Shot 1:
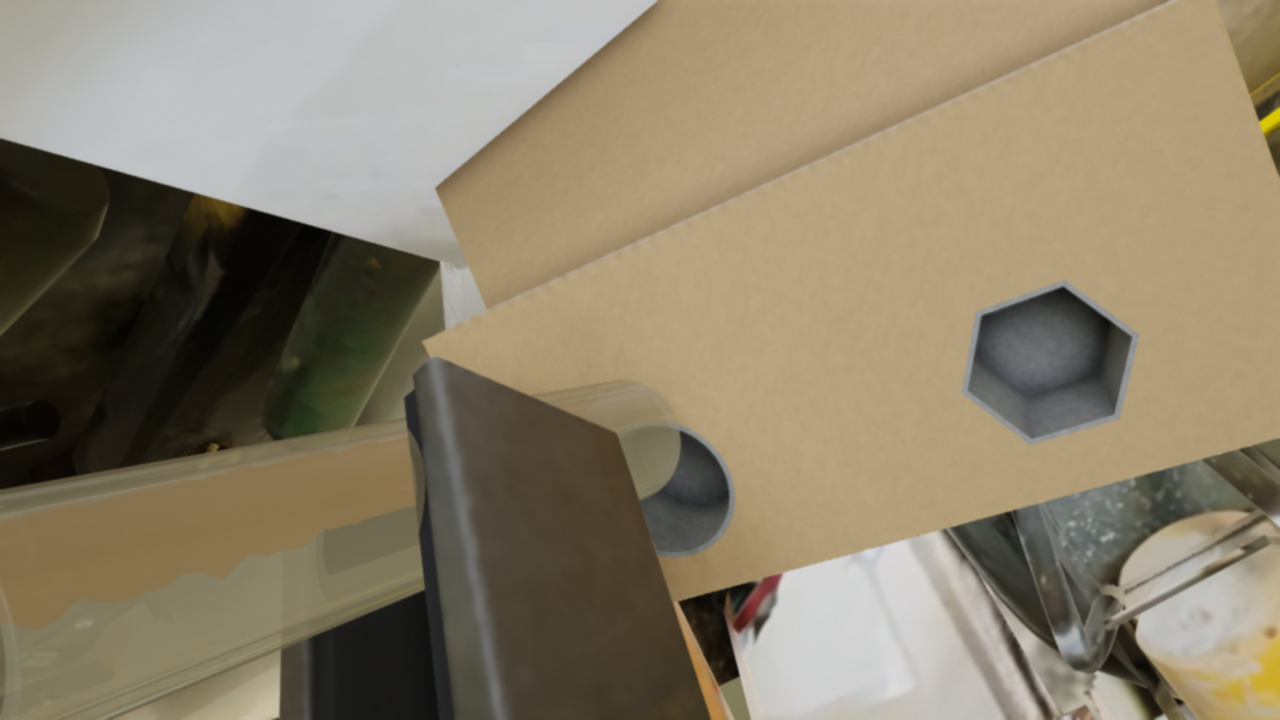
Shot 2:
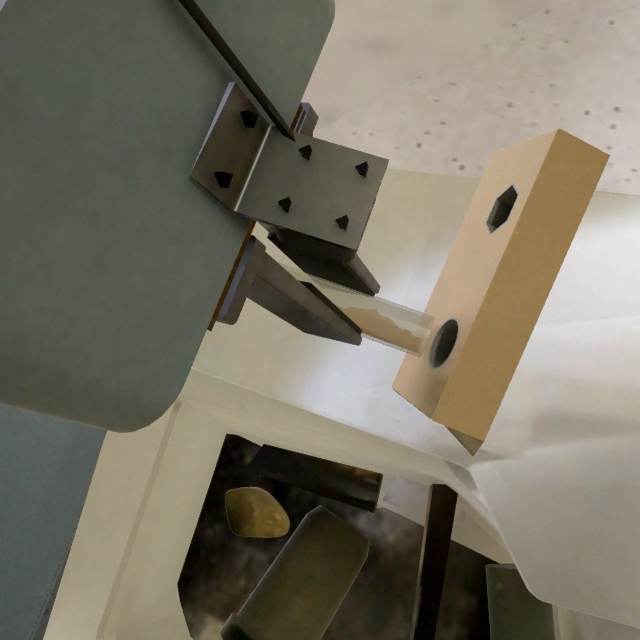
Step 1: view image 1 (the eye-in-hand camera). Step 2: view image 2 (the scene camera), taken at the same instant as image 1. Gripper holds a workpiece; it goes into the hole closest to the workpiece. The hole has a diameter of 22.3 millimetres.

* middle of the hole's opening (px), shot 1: (662, 490)
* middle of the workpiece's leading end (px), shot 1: (626, 439)
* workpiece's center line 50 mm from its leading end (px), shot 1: (416, 501)
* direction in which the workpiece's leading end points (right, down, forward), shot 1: [0.47, -0.07, 0.88]
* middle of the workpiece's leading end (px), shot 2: (427, 337)
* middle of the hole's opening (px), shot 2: (443, 343)
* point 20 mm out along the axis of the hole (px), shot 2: (402, 325)
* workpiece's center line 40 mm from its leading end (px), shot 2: (341, 306)
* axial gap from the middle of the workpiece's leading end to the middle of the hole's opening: 4 mm
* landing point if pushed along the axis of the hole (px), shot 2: (434, 340)
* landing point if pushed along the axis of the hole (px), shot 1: (634, 431)

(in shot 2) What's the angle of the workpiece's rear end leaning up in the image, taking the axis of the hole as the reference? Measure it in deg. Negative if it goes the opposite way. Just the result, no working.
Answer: -3.7

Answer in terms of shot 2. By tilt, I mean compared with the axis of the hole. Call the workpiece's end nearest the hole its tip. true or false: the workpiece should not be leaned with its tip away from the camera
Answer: false

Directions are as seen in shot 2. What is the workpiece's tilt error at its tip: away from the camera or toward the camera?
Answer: The tip is off by 14.2° toward the camera.

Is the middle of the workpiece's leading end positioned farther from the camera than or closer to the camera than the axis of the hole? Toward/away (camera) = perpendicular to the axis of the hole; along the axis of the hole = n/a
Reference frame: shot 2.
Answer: farther
